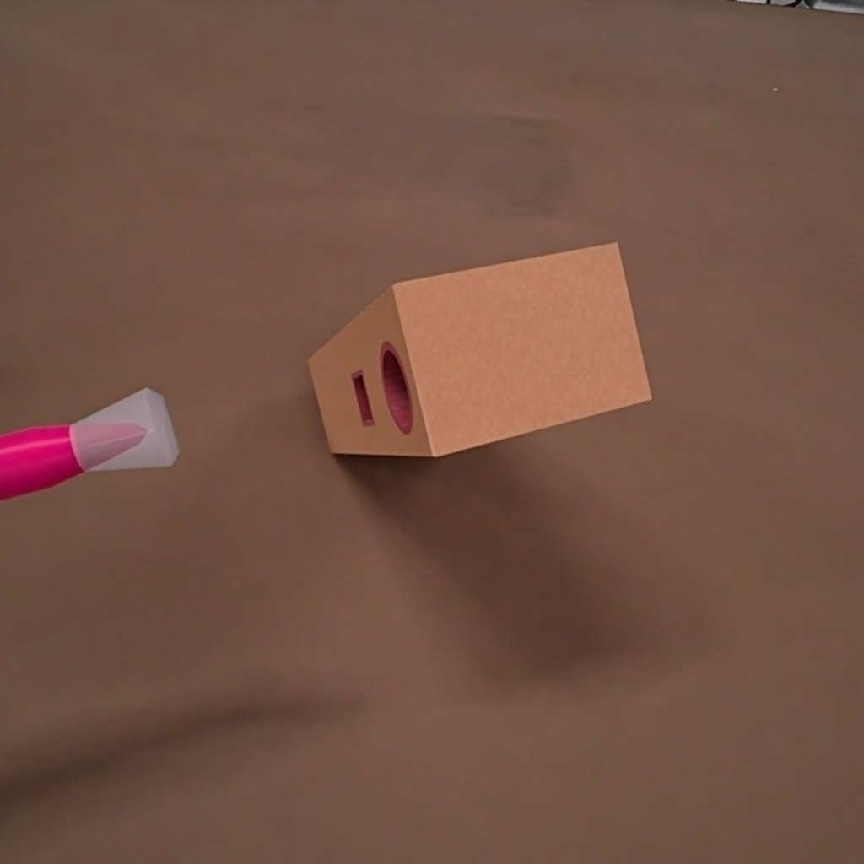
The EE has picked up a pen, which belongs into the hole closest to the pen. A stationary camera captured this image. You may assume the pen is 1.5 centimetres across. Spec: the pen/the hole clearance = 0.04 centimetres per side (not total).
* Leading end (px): [170, 424]
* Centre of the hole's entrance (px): [395, 388]
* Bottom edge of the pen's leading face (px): [181, 461]
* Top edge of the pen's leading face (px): [159, 387]
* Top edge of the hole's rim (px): [386, 349]
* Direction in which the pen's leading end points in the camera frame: [0.93, -0.27, 0.24]
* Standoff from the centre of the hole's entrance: 43.5 mm
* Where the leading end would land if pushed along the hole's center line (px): [393, 374]
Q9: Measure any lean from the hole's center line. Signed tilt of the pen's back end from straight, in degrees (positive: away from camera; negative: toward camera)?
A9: +3.4°
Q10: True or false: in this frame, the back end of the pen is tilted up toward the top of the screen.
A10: False
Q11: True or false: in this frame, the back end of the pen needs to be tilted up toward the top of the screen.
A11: True
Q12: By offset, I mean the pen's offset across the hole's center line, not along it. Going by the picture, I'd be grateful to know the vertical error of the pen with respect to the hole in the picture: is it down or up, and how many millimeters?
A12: Up, 2.9 mm
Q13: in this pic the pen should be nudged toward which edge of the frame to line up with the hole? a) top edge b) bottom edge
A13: b
